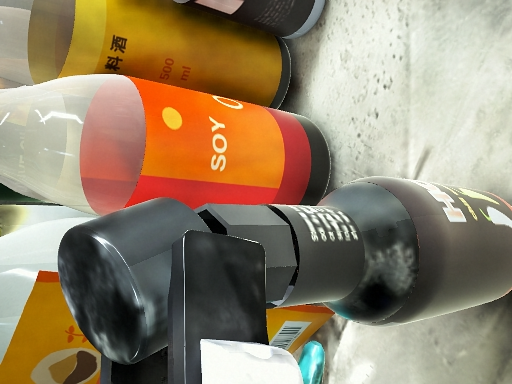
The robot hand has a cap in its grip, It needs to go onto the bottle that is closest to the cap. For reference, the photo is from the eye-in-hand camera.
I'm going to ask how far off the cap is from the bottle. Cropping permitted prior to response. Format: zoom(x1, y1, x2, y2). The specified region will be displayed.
zoom(20, 124, 280, 384)
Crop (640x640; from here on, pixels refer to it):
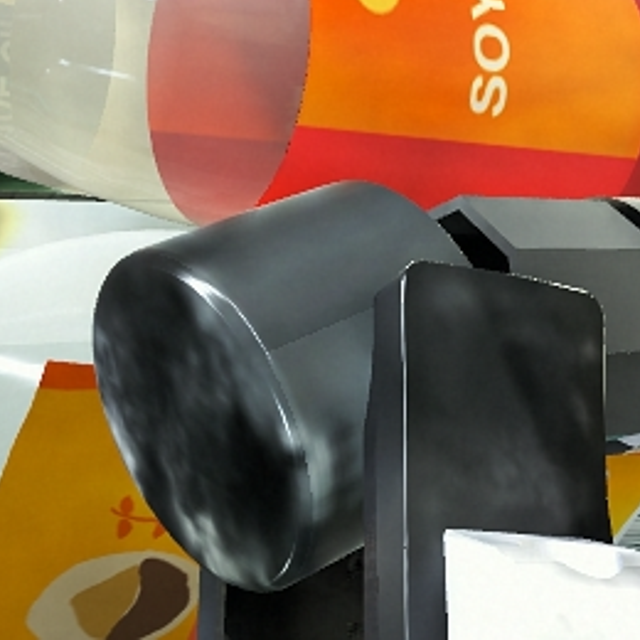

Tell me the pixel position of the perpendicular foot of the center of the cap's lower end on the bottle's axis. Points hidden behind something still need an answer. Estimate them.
[396, 332]

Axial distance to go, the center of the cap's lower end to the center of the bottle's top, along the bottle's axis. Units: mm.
6.4 mm

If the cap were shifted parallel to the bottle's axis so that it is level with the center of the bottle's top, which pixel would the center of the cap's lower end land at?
[445, 332]

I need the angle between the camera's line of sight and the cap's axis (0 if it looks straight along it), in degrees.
55°

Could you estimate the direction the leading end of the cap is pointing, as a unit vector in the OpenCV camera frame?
[0.66, -0.26, 0.71]

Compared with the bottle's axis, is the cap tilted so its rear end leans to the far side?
No

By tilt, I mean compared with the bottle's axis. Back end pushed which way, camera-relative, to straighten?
Away from the camera.

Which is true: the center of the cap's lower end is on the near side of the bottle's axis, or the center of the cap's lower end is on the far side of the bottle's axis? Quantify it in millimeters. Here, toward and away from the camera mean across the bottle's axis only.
Far side, 0.3 mm

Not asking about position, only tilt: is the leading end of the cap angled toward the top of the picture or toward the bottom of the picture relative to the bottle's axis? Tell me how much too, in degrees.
Up, 18°

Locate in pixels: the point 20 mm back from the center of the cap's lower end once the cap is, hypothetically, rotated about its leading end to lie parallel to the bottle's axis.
[212, 342]

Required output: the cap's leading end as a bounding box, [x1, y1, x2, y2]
[291, 178, 513, 486]

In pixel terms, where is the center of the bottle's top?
[447, 330]
